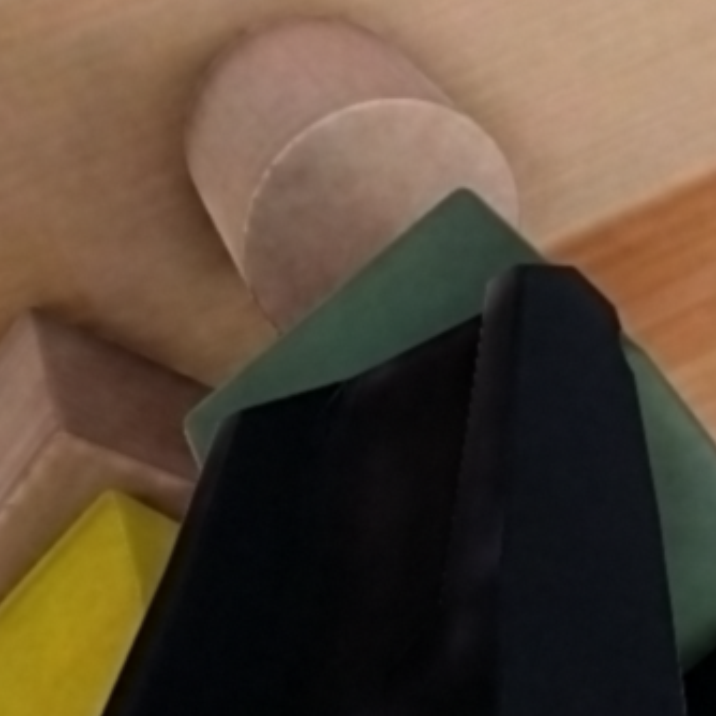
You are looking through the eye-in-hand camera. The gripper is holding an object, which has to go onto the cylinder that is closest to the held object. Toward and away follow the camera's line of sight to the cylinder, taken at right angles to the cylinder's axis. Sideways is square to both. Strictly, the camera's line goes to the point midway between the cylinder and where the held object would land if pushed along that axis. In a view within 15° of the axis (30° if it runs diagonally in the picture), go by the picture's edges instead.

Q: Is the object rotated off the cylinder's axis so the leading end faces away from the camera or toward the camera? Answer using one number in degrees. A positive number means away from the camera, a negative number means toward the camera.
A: 1

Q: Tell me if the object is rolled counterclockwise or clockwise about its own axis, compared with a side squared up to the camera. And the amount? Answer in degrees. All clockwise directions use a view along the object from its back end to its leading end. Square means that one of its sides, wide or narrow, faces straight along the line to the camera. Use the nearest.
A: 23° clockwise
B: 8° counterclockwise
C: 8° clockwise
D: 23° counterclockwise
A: B
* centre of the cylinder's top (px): (389, 238)
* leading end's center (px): (421, 401)
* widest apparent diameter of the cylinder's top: 291 px
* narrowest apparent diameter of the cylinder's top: 252 px
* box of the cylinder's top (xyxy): [242, 99, 522, 365]
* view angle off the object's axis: 37°
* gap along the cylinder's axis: 0.027 m
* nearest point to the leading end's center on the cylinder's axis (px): (496, 373)
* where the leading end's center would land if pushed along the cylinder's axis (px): (325, 260)
